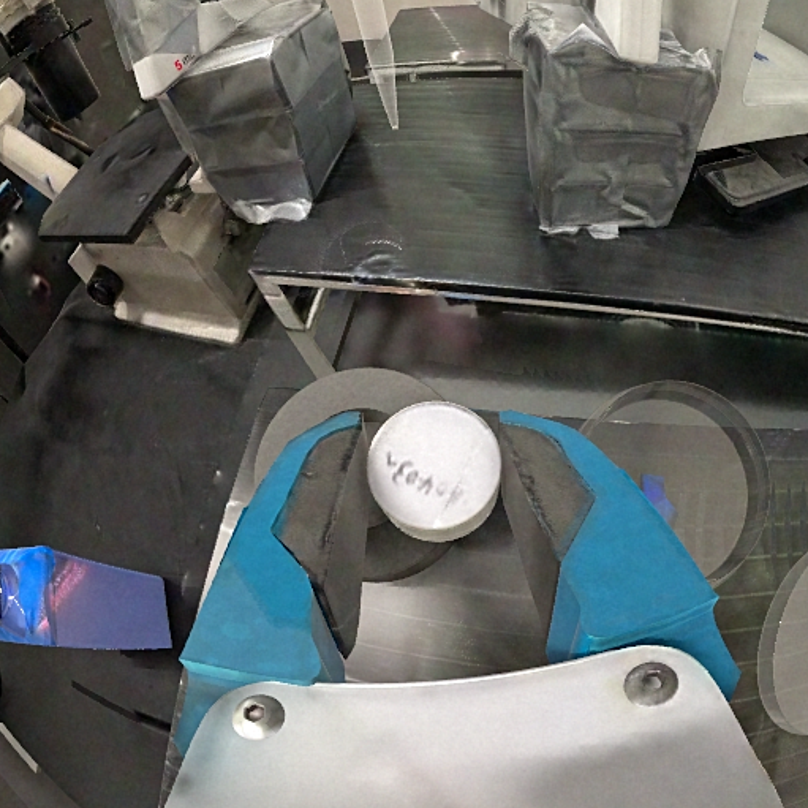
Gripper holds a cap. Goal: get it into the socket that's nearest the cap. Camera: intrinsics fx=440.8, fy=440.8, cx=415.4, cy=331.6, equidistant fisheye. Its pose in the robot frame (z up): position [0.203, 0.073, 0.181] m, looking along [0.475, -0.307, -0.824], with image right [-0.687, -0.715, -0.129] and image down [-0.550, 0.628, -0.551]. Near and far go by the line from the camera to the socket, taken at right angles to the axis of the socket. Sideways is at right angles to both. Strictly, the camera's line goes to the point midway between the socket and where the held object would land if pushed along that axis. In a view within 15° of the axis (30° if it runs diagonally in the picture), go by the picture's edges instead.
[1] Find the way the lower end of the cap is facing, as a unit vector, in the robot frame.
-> [0.03, 0.00, -1.00]
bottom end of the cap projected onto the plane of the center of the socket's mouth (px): (439, 484)
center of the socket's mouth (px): (356, 466)

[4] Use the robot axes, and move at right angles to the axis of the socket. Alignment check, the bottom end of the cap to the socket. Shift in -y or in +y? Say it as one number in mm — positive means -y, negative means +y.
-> -16

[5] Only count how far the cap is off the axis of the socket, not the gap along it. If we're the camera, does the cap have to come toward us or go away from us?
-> away from us

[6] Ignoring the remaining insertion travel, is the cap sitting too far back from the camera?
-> No.
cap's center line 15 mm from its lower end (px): (435, 470)
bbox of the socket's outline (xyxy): [296, 408, 419, 529]
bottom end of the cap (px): (438, 481)
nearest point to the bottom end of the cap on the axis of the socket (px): (352, 462)
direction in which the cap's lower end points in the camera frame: [0.11, 0.53, 0.84]
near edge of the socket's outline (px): (389, 519)

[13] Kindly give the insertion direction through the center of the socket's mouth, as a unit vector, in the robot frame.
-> [0.00, 0.00, -1.00]

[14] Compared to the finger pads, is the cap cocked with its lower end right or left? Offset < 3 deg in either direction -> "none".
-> none
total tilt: 2 deg
